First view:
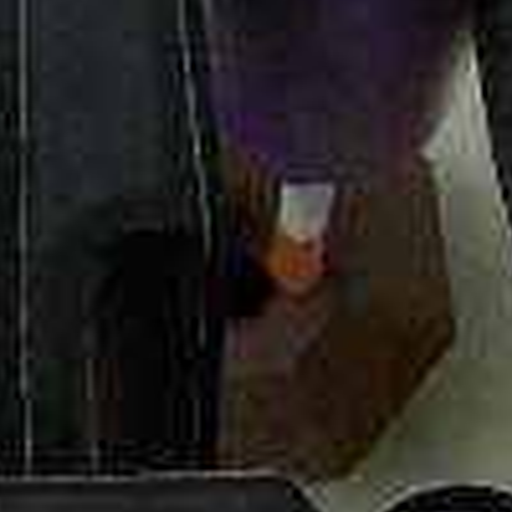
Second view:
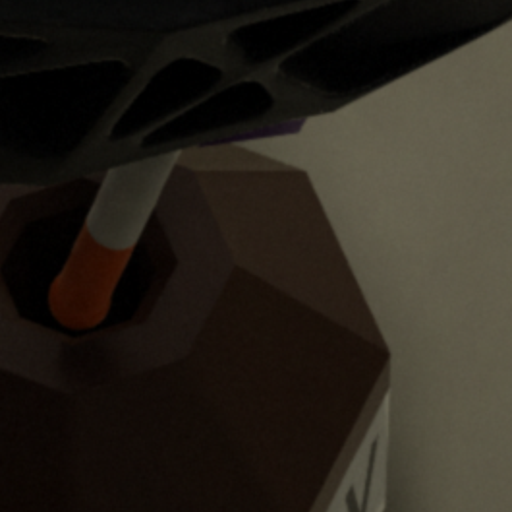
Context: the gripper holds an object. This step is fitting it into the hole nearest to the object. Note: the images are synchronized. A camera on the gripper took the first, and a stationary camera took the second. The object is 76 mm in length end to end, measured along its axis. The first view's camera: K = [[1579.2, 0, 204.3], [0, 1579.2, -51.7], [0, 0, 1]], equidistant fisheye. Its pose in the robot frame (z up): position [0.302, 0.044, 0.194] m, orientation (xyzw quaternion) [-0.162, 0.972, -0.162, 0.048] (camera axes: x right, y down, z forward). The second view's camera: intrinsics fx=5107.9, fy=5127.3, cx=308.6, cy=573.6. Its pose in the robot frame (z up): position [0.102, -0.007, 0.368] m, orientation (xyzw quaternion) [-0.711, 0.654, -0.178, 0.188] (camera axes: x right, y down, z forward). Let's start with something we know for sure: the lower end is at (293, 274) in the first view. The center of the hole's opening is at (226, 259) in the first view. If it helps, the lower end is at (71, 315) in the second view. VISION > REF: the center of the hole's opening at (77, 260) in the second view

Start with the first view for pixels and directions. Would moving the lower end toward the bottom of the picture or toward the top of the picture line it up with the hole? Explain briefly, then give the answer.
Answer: Lower end at (293, 274), hole at (226, 259)
Gap along the axis ≈ 2.5 mm
Pushed straight in, it lands at (293, 278)
Its miss has a component of 19.4 px toward the bottom of the picture
Scale that way ≈ 10.52 px/mm
Offset = 19.4 / 10.52 = 1.8 mm
So: Up
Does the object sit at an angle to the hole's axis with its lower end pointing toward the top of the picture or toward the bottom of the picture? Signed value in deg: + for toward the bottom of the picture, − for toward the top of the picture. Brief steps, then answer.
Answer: Lower end at (293, 274)
30 mm back along its center line: (319, 115)
If it were straight, that would be at (298, 221)
The difference has a component of 109.5 px toward the top of the picture
At about 13.14 px/mm, that's 109.5 / 13.14 = 8.3 mm
Its rear end leans asin(8.3 / 30) = 16° that way, so its lower end points toward the bottom of the picture
So: 16
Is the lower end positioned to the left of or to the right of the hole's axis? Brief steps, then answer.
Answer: Lower end at (293, 274), hole at (226, 259)
Gap along the axis ≈ 2.5 mm
Pushed straight in, it lands at (293, 278)
Its miss has a component of 66.3 px to the right
Scale that way ≈ 10.69 px/mm
Offset = 66.3 / 10.69 = 6.2 mm
So: Right
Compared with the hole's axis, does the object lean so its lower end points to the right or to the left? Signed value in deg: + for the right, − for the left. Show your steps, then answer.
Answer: Lower end at (293, 274)
30 mm back along its center line: (319, 115)
If it were straight, that would be at (298, 221)
The difference has a component of 23.4 px to the right
At about 13.44 px/mm, that's 23.4 / 13.44 = 1.7 mm
Its rear end leans asin(1.7 / 30) = 3° that way, so its lower end points to the left
So: -3
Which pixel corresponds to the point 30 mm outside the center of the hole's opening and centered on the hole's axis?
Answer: (215, 203)
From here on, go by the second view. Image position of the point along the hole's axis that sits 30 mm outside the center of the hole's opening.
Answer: (63, 23)
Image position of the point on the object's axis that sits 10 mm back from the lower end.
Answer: (106, 241)
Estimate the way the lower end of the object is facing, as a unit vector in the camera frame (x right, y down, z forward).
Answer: [-0.29, 0.49, 0.82]
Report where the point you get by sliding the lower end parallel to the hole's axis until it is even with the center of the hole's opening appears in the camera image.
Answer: (72, 333)
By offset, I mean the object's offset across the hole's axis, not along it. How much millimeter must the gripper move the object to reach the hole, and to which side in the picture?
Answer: 0.7 mm to the right
